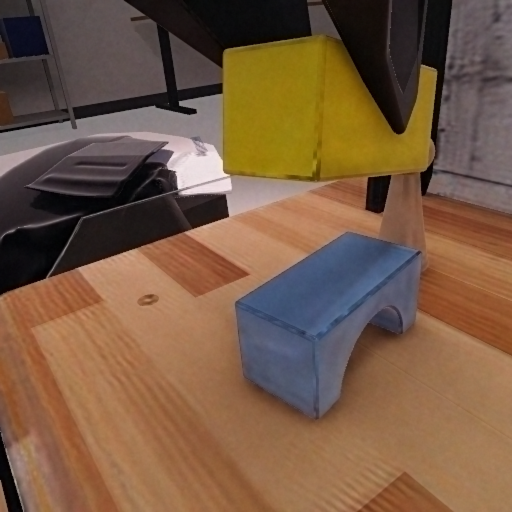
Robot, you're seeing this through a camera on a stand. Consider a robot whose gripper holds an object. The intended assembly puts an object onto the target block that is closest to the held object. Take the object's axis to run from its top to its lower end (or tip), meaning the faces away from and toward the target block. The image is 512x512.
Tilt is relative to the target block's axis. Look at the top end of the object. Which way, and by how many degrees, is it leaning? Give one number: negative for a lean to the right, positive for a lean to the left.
-3°

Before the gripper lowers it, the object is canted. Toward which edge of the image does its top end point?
Right

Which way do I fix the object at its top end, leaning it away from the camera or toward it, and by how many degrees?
Toward the camera, 13°
